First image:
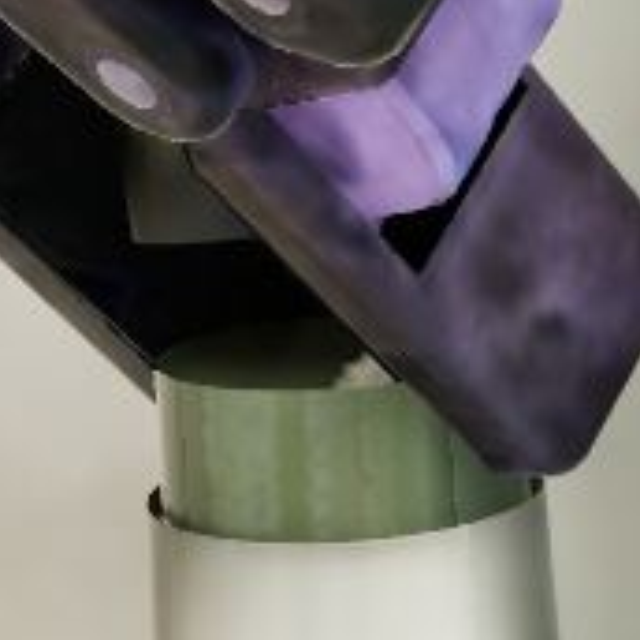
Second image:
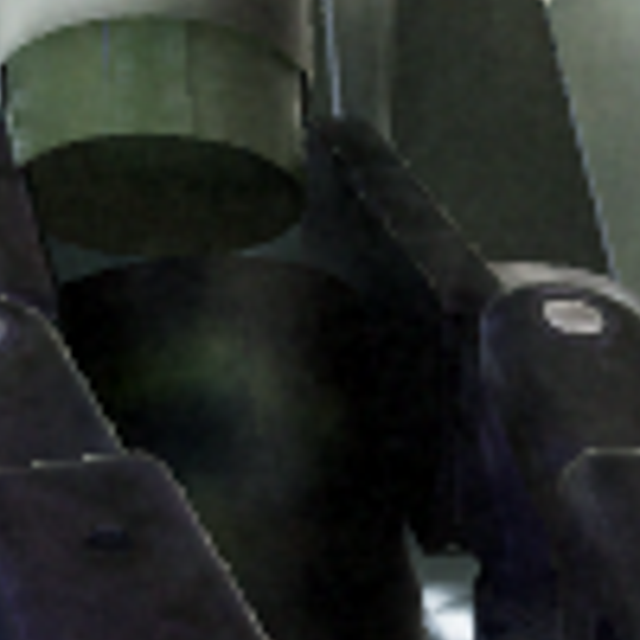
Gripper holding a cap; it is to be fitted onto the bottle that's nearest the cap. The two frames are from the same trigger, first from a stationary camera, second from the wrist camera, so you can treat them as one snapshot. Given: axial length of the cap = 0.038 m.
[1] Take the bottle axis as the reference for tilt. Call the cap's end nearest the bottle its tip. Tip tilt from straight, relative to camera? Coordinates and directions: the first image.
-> 4° toward the camera.
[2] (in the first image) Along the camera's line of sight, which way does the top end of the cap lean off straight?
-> Away from the camera
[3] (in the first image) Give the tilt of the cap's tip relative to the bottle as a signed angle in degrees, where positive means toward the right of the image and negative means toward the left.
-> +4°
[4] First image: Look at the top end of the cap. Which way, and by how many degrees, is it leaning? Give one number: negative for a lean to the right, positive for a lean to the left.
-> +4°
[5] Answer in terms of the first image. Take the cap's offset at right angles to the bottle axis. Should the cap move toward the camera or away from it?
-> toward
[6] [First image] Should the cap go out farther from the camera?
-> No
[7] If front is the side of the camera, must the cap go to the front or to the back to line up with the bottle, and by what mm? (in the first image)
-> To the front, 5 mm.
